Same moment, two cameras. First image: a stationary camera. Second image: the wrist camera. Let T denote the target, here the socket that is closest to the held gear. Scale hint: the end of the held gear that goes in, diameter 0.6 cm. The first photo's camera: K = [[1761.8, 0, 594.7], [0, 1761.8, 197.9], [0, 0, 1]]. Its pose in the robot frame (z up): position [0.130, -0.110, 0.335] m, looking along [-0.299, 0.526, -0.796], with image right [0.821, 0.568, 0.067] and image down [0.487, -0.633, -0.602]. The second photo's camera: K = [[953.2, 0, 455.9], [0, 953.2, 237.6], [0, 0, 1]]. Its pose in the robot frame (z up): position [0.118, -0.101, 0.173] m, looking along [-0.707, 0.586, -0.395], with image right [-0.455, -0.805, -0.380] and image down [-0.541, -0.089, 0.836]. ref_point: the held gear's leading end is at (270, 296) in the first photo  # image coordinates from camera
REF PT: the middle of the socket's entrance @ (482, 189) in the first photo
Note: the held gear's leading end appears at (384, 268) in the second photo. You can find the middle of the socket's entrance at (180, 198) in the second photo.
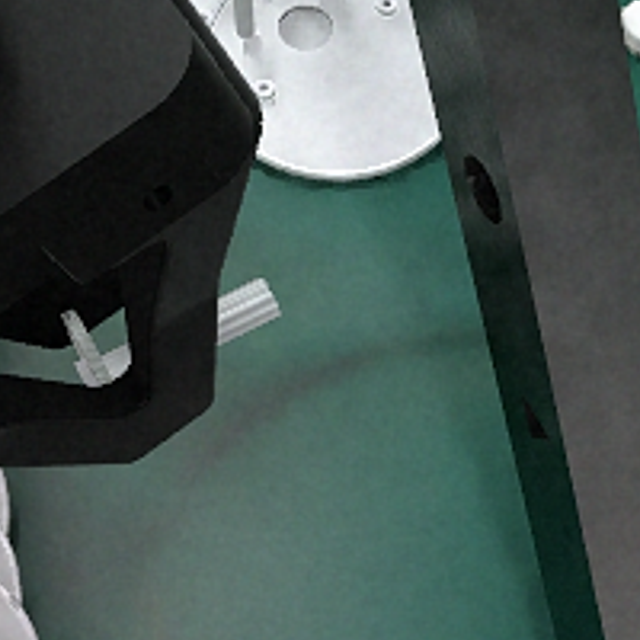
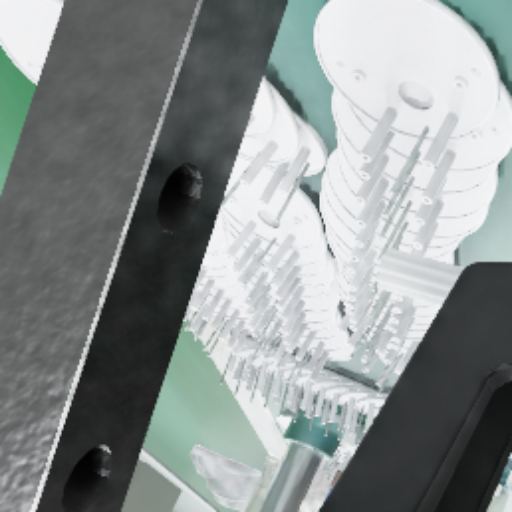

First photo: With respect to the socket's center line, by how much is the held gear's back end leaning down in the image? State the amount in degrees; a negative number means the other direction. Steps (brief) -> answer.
Leading end at (270, 296)
20 mm back along its center line: (137, 362)
If it were straight, that would be at (134, 356)
The difference has a component of 7.2 px down in the image
At about 7.37 px/mm, that's 7.2 / 7.37 = 1.0 mm
Its back end leans asin(1.0 / 20) = 3° that way, so its leading end points up in the image
Final answer: 3

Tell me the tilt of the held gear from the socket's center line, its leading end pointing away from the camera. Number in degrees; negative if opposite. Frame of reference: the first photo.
-2

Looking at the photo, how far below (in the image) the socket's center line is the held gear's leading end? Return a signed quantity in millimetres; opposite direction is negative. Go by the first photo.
1.9

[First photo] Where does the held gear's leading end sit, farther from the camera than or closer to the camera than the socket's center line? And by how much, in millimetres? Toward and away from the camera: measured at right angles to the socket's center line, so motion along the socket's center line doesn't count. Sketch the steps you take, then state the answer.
The first photo: leading end at (270, 296), socket at (482, 189)
The second photo: leading end at (384, 268), socket at (180, 198)
Let g be the gap along the axis, d the offset away from the first photo's camera, and s the offset downward in the first photo
s ≈ 1.9 mm
In the first photo it looks 33.2 mm out along the axis: 0.95 g + 0.31 d = 33.2
In the second photo it looks 0.0 mm across the axis (down is positive): -0.59 d - 0.81 s = 0.0
Solving: g = 35.8 mm, d = -2.6 mm
Final answer: closer, 2.6 mm
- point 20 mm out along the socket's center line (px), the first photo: (361, 242)
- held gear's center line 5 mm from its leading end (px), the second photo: (418, 277)
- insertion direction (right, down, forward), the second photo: [-0.92, -0.30, 0.25]
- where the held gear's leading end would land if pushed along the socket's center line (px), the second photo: (169, 194)
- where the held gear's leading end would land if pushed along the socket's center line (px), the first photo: (492, 199)

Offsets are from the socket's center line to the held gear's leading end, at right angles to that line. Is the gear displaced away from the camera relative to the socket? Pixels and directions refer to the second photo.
No

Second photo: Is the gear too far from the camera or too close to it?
Too close to the camera, by 3.2 mm.
